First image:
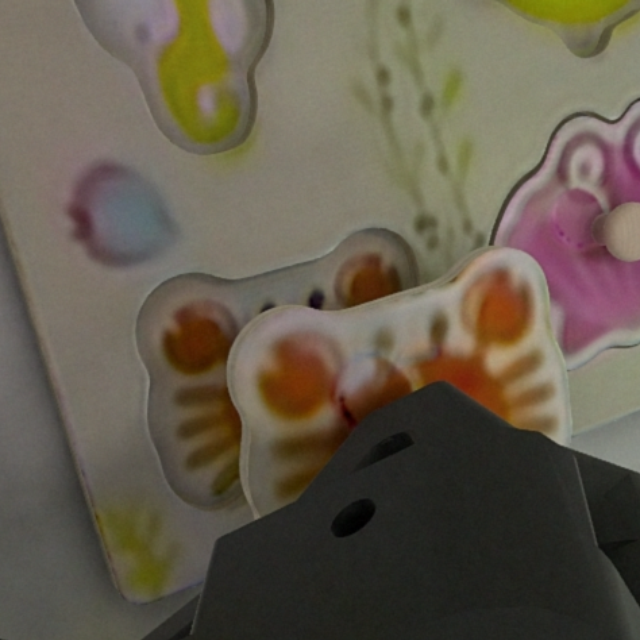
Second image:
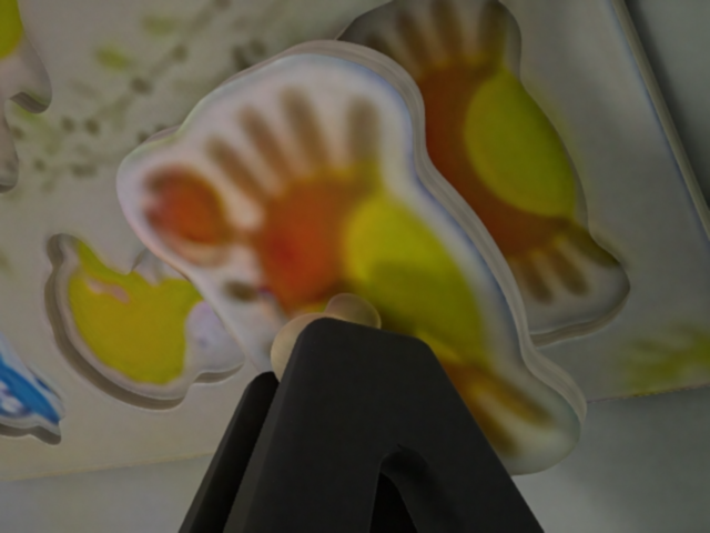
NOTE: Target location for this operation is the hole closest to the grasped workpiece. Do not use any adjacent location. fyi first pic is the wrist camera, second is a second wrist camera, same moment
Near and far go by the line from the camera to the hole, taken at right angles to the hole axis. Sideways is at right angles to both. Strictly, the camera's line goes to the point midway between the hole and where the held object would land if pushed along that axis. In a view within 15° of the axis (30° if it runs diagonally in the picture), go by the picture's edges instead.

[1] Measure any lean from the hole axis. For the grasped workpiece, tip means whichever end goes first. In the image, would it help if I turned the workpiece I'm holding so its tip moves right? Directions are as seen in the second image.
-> Yes
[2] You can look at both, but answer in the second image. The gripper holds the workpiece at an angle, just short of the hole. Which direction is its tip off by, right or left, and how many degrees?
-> Left, 1.6 degrees
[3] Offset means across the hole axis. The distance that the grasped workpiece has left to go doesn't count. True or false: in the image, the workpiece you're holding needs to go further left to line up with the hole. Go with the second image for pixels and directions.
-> False
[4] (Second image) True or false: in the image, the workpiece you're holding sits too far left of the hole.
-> True
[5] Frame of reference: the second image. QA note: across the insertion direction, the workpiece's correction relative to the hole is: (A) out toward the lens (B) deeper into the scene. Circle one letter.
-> B
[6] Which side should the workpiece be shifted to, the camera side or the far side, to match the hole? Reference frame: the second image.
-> The far side, 4 mm.
